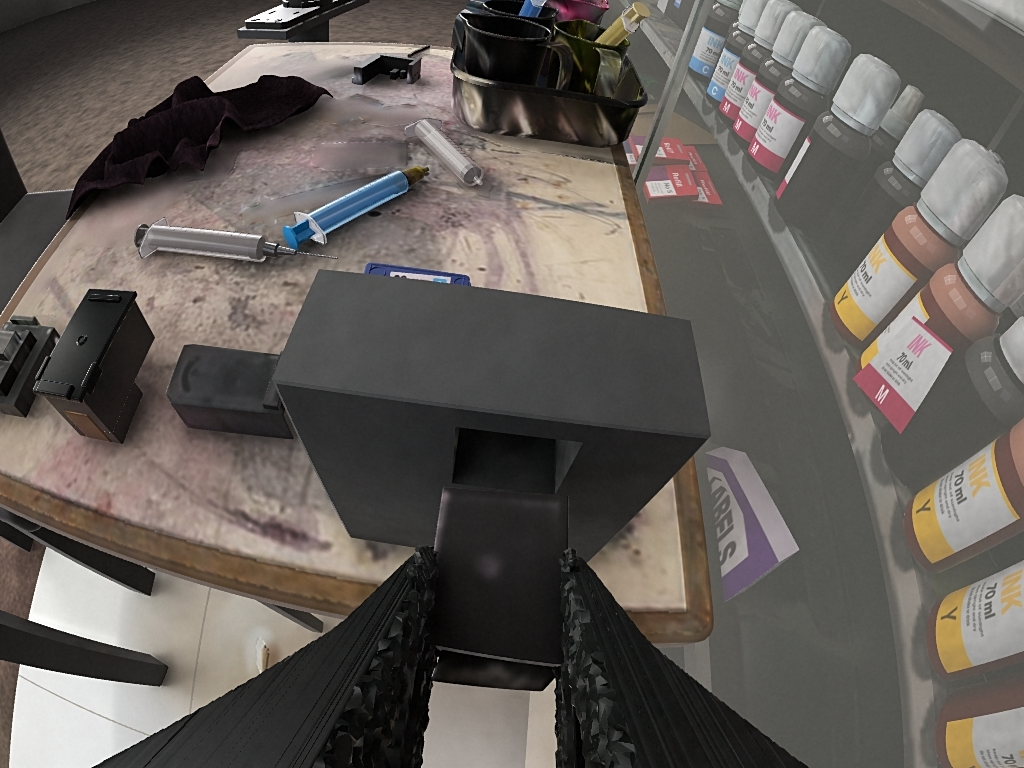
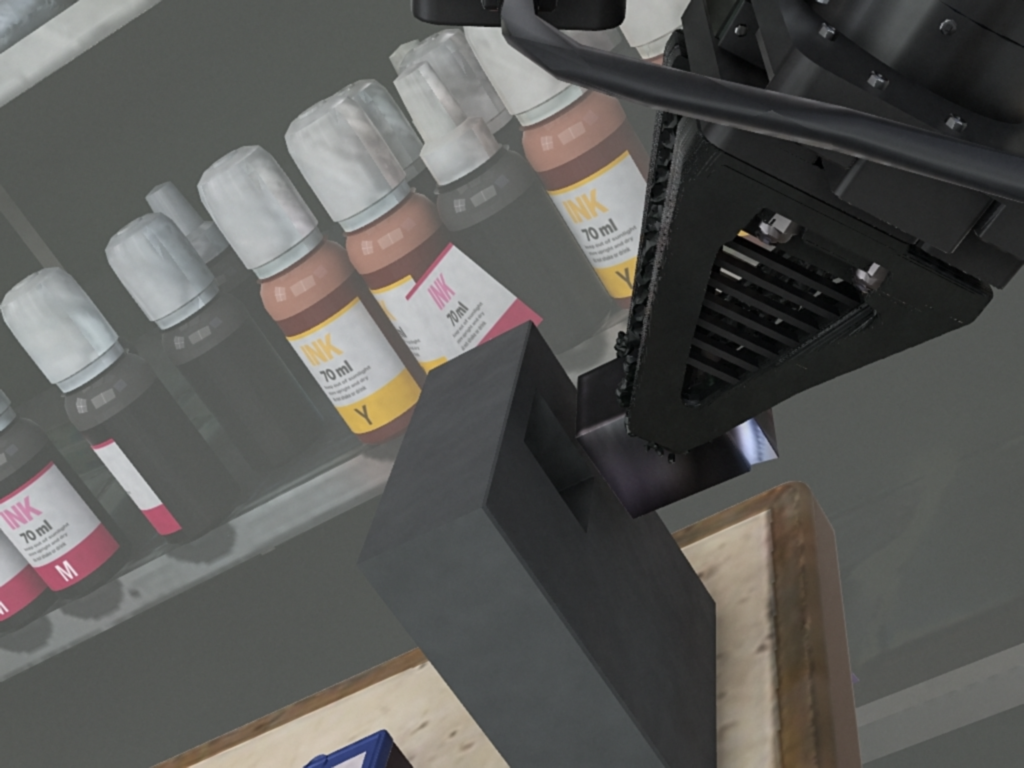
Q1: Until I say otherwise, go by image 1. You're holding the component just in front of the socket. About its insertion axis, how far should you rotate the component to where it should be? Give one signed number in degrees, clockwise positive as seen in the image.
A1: +7.7°
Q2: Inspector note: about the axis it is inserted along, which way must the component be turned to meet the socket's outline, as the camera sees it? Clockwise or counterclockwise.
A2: clockwise
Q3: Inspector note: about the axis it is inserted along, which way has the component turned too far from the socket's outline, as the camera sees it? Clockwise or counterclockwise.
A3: counterclockwise
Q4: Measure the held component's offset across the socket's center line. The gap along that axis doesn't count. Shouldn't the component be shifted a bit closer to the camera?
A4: Yes
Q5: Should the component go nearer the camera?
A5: Yes
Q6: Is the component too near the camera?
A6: No
